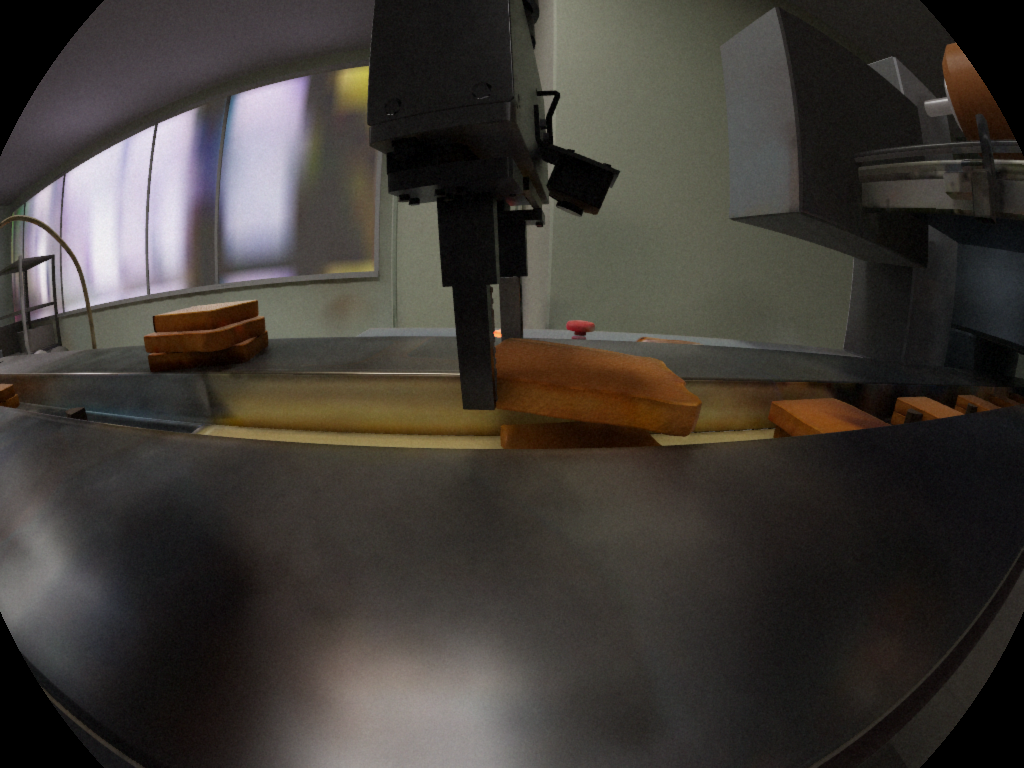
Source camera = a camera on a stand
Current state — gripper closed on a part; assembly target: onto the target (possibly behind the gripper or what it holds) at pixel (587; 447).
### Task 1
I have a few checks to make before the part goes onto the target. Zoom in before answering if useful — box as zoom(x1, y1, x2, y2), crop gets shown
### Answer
zoom(430, 290, 800, 660)
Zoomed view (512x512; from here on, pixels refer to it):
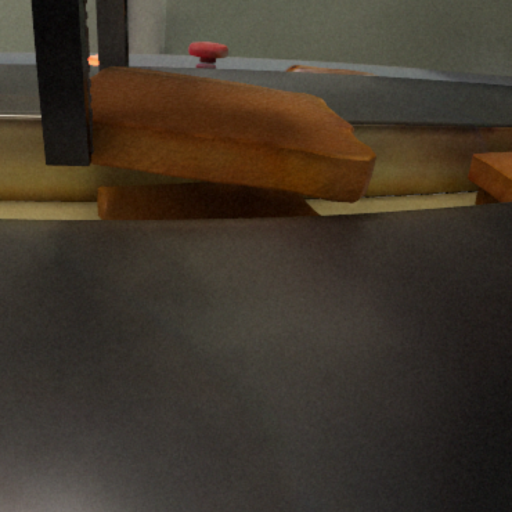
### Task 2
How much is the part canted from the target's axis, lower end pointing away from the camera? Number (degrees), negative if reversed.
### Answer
0.5
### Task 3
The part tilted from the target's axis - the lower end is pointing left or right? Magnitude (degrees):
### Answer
3.6° left
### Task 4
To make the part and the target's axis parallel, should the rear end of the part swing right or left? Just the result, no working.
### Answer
Left
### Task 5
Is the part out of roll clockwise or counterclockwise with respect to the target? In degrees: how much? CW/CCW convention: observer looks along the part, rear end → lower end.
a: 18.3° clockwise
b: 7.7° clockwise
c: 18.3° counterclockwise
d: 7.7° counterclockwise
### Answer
a
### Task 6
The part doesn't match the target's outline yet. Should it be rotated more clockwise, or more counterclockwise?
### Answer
It should be rotated more counterclockwise.
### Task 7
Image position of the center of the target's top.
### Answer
[218, 217]
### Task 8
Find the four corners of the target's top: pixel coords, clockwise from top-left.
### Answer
[93, 182], [285, 177], [366, 256], [113, 276]
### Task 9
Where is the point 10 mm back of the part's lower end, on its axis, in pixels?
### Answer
[216, 112]
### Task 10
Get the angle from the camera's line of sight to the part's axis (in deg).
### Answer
71.7
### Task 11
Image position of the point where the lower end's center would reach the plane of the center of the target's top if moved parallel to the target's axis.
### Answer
[204, 217]
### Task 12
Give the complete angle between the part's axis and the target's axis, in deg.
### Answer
3.6
